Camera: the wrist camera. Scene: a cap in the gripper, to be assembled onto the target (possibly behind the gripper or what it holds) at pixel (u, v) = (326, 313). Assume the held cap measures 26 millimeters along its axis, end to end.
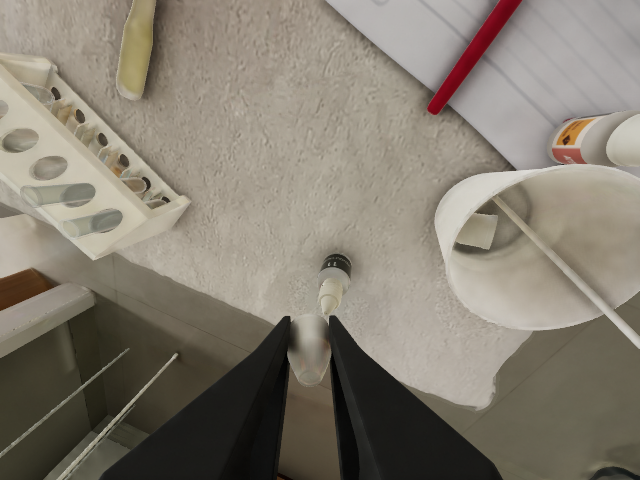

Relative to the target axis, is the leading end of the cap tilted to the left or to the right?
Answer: Left
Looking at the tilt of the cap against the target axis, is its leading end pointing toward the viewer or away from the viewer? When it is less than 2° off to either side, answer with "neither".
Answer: Away
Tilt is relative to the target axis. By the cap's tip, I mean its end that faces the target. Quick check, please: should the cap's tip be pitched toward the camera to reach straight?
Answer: Yes
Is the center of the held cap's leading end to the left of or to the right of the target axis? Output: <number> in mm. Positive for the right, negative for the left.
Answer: -6
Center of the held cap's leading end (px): [308, 329]
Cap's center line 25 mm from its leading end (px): [310, 377]
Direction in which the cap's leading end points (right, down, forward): [-0.06, -0.37, 0.93]
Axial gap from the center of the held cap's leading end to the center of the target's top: 16 mm
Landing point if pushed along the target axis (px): [316, 308]
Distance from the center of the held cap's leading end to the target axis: 6 mm
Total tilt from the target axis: 15°
